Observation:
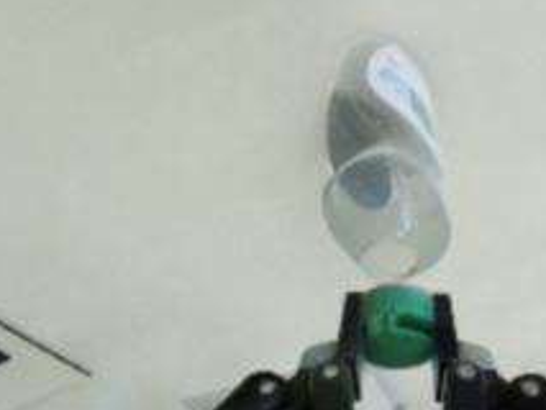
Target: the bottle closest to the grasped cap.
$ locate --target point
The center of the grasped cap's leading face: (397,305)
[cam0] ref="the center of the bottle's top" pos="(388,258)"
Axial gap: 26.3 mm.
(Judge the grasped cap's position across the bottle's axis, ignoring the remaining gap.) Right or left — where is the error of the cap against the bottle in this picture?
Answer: Right

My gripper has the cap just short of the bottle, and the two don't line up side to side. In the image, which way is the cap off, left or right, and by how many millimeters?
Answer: Right, 3.2 mm

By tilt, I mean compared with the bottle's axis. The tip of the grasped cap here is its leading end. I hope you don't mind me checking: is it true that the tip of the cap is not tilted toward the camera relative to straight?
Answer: No

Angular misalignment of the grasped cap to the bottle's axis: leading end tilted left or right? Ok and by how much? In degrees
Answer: 1 deg right

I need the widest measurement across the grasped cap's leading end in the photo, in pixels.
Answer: 77

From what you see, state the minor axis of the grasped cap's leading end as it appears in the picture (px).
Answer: 43

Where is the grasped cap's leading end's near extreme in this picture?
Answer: (396,282)

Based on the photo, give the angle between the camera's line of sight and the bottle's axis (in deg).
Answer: 39

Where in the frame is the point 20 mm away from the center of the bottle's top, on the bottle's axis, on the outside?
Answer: (388,290)

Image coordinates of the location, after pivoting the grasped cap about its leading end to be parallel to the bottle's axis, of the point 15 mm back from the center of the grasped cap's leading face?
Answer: (397,334)

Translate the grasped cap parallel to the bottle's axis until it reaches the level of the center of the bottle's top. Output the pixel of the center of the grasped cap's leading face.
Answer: (396,261)
